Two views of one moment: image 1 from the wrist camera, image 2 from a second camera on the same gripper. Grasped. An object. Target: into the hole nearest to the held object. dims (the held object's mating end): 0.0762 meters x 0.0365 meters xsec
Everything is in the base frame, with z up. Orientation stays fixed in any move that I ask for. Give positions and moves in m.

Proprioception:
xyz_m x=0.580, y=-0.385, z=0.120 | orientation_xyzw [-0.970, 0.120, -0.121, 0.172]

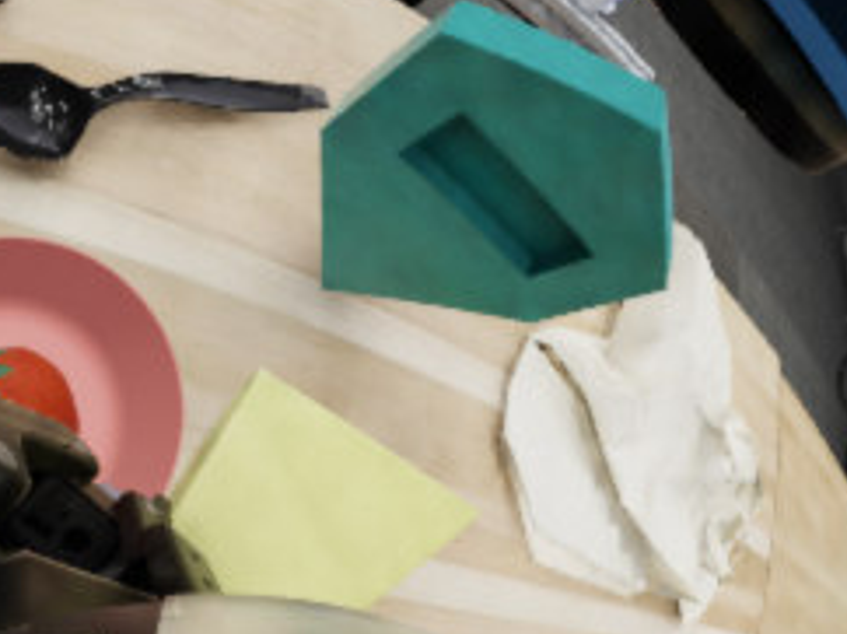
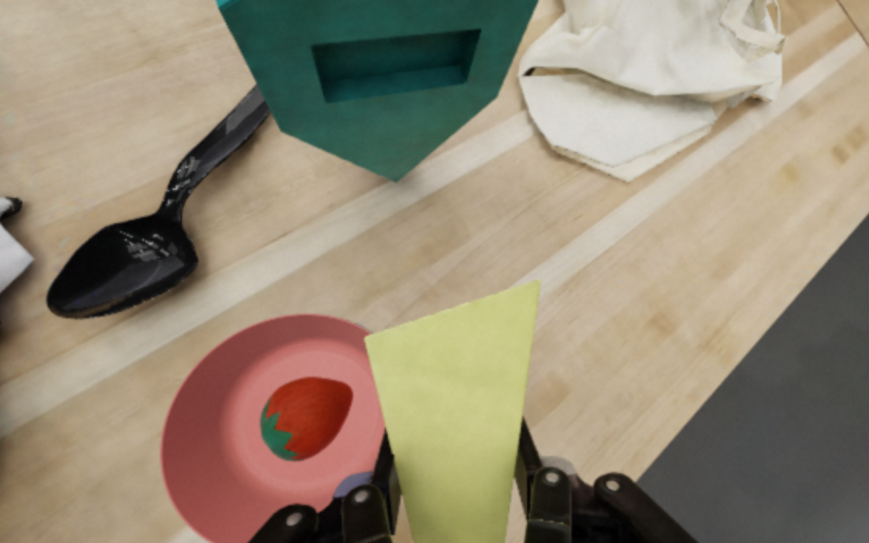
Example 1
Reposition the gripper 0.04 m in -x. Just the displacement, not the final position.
x=-0.040, y=0.000, z=0.000
